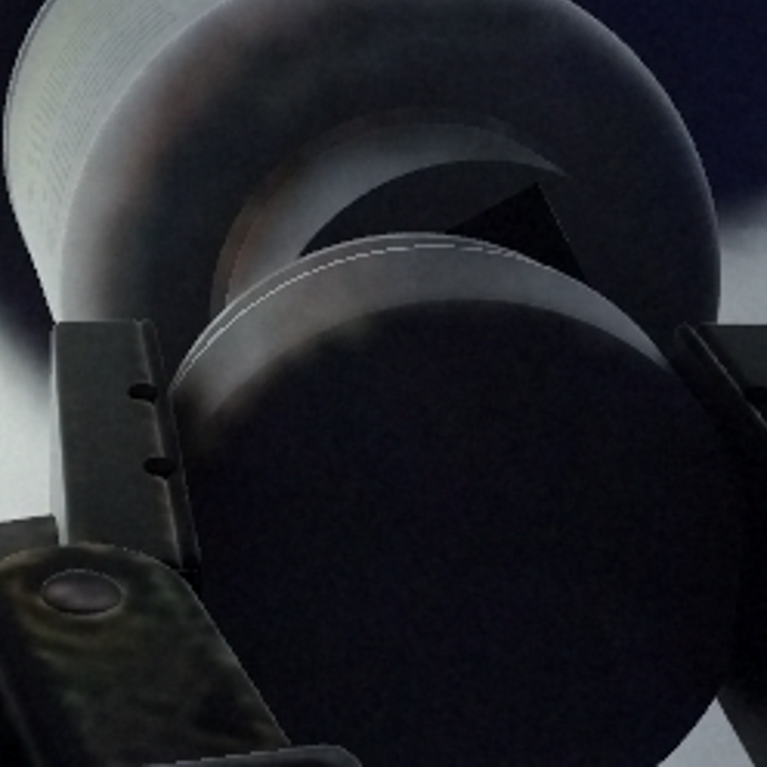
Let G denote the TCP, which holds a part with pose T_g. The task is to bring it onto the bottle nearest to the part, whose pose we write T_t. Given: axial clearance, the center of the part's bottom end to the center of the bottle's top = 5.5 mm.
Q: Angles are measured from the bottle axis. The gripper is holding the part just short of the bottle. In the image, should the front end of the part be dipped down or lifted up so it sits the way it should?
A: down
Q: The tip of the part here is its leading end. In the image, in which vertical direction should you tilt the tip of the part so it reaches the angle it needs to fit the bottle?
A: Down
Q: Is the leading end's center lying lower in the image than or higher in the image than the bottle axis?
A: lower
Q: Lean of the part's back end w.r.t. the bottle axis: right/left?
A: left
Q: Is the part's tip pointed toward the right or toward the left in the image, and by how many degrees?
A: Toward the right, 3°
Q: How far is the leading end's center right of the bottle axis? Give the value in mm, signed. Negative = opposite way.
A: -6
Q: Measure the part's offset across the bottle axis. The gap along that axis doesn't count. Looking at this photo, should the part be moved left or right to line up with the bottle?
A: It should be moved right.
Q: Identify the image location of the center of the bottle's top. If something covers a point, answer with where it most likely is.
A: x=472, y=371
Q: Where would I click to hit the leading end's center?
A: x=404, y=472
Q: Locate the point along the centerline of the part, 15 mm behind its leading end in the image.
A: x=446, y=573
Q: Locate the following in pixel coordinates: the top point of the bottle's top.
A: x=480, y=157
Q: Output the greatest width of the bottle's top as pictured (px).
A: 434 px
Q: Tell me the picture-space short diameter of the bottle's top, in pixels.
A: 407 px
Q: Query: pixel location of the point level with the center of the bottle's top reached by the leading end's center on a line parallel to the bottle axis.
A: x=385, y=447
